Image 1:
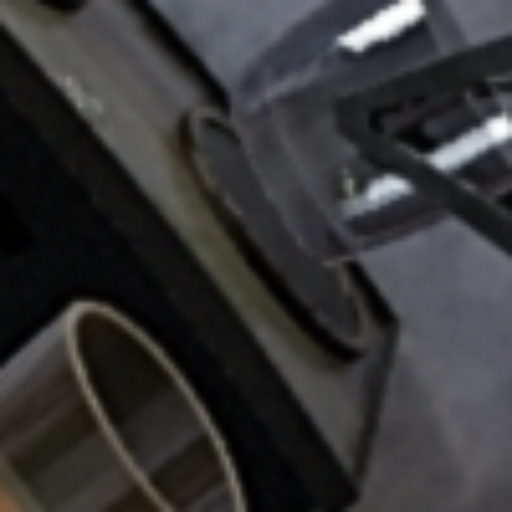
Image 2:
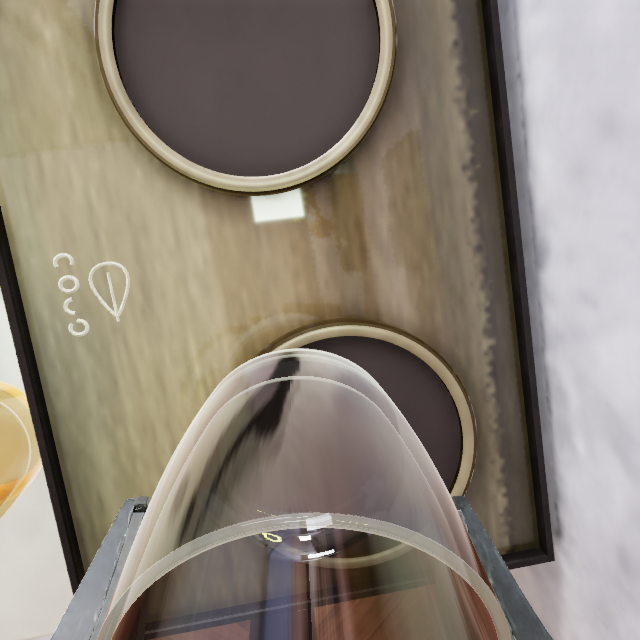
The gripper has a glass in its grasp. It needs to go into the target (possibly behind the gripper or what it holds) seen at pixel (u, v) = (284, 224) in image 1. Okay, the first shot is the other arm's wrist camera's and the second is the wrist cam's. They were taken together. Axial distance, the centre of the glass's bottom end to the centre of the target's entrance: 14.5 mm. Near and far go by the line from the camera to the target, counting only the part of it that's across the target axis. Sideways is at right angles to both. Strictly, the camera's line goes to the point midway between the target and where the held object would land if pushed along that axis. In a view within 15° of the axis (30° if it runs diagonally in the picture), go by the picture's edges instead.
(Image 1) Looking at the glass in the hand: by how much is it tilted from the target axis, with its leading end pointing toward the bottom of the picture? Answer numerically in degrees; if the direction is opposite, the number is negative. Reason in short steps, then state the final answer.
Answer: Leading end at (280, 172)
20 mm back along its center line: (327, 145)
If it were straight, that would be at (321, 135)
The difference has a component of 11.8 px toward the bottom of the picture
At about 3.42 px/mm, that's 11.8 / 3.42 = 3.5 mm
Its tail end leans asin(3.5 / 20) = 10° that way, so its leading end points toward the top of the picture
So: -10

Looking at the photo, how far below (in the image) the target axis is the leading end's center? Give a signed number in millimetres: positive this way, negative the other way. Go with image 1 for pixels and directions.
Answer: -12.7

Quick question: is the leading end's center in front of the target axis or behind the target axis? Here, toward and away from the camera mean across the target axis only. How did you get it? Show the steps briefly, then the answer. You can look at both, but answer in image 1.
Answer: Image 1: leading end at (280, 172), target at (284, 224)
Image 2: leading end at (298, 437), target at (348, 451)
Let g be the gap along the axis, d the offset away from image 1's camera, and s the offset downward in image 1
s ≈ -12.7 mm
In image 1 it looks 9.8 mm out along the axis: 0.97 g + 0.25 d = 9.8
In image 2 it looks -14.0 mm across the axis (right is positive): 0.98 d - 0.22 s = -14.0
Solving: g = 14.5 mm, d = -17.1 mm
So: In front
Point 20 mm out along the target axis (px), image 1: (324, 189)
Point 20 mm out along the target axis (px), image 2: (356, 478)
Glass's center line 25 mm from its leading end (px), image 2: (300, 487)
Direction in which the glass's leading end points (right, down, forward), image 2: [-0.06, -0.32, 0.95]
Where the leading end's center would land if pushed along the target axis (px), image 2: (297, 421)
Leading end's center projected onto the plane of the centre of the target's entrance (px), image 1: (250, 199)
